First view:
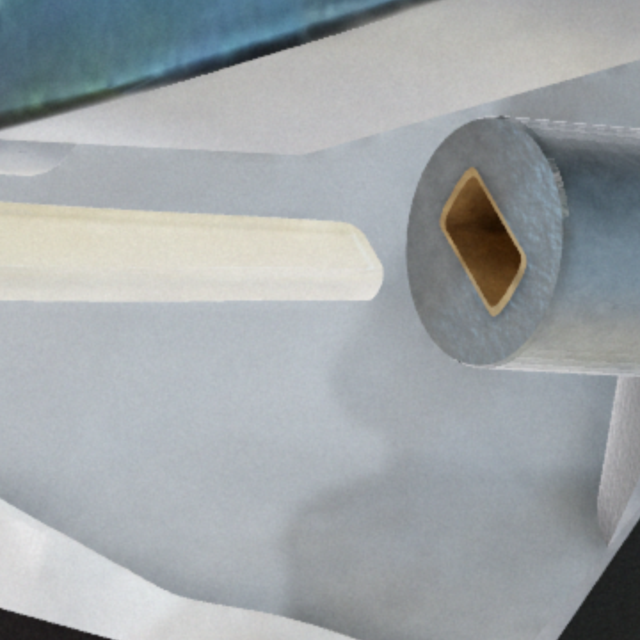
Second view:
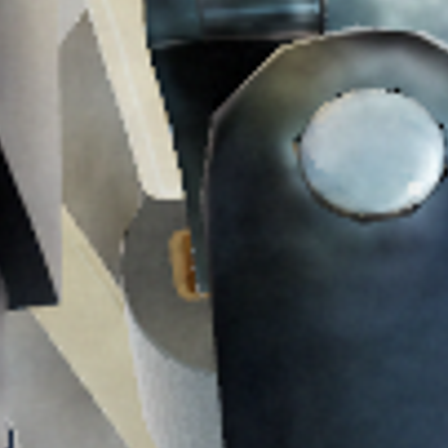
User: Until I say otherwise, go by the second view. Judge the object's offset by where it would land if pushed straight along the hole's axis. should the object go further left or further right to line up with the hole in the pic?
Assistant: further right
